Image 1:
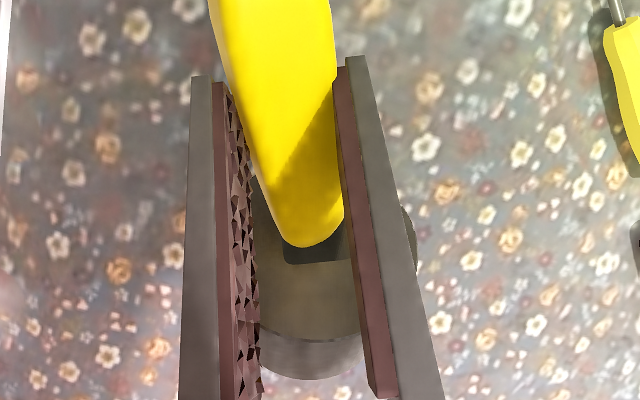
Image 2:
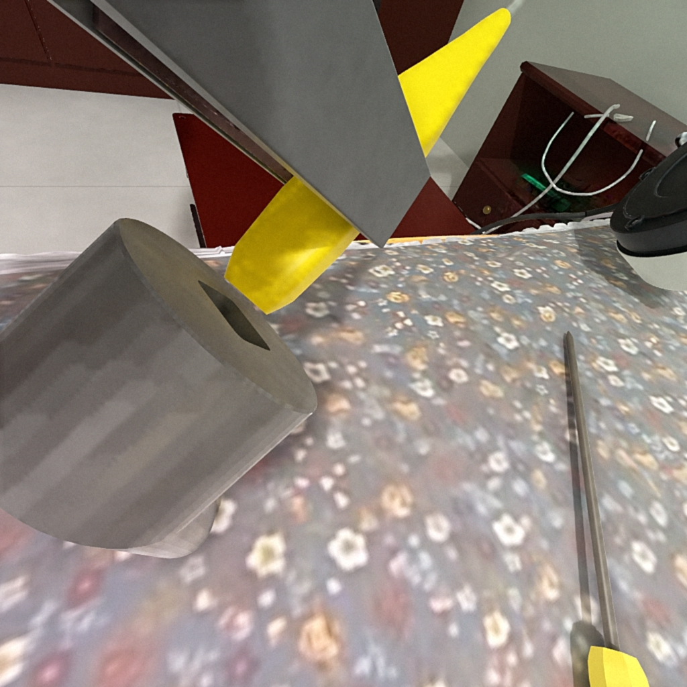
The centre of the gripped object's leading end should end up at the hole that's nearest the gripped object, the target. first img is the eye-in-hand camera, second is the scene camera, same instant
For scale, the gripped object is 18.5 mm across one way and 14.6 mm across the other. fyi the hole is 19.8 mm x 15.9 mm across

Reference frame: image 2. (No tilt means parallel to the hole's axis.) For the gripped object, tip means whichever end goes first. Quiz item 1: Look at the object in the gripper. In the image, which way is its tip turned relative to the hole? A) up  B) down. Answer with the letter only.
B
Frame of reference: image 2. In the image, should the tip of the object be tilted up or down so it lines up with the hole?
up
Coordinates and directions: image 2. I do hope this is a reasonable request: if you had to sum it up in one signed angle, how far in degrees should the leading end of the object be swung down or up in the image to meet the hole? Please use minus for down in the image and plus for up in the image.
+4°
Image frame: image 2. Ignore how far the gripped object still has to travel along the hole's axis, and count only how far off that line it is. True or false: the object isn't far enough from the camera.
False
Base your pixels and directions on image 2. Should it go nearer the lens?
Yes
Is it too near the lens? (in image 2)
No
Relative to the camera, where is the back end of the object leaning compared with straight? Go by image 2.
Away from the camera
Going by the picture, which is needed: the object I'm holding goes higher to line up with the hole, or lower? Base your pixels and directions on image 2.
lower
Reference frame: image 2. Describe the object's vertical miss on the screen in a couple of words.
Too far up
